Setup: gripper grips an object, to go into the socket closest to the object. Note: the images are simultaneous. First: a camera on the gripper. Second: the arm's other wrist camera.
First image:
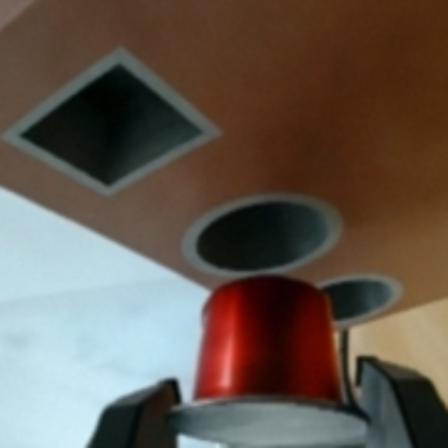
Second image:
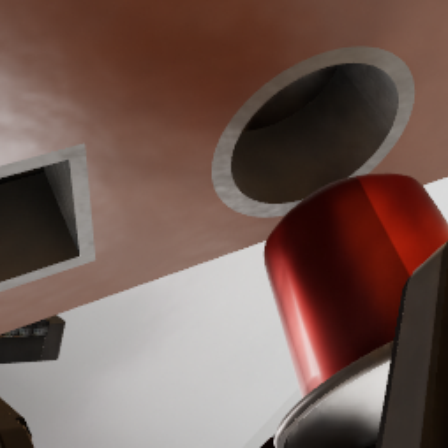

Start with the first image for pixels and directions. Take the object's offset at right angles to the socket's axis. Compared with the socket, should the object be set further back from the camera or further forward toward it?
Further back

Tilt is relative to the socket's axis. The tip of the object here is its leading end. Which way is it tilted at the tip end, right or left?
right

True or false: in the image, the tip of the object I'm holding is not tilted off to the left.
True
